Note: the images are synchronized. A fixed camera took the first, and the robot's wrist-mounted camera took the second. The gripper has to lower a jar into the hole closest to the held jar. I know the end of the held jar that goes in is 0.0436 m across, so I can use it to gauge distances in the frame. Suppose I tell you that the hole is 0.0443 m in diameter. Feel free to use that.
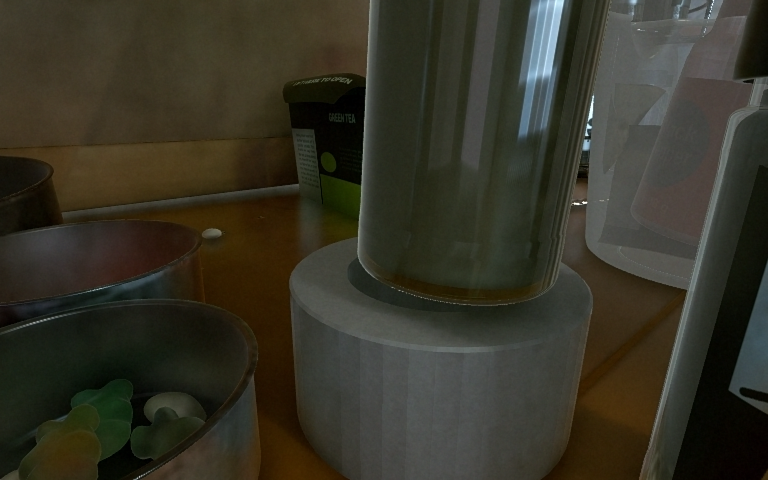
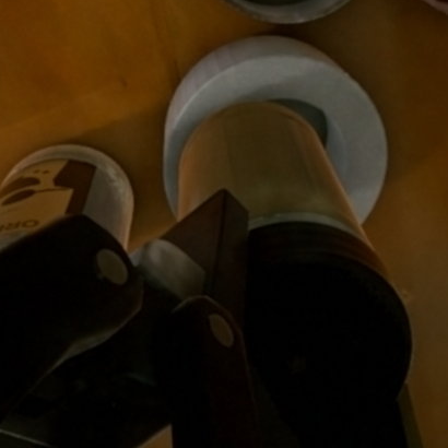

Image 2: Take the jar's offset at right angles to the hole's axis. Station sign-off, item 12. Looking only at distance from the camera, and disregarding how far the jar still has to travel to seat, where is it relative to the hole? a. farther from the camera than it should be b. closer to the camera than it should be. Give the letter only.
b

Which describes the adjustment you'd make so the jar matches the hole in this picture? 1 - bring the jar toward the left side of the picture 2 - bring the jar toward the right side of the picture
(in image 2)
2

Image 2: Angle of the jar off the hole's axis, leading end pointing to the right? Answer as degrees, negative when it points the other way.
2

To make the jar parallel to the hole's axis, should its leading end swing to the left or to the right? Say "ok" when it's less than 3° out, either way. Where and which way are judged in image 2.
ok
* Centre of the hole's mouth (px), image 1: (435, 270)
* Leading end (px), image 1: (453, 266)
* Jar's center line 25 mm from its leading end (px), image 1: (466, 154)
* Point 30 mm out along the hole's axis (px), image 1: (441, 148)
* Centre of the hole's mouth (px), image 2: (280, 165)
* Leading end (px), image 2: (252, 166)
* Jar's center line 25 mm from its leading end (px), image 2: (260, 203)
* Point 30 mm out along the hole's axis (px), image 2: (296, 204)
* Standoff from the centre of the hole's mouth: 4.8 mm
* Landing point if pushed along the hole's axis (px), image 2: (250, 161)
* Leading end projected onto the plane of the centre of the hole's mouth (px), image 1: (452, 285)
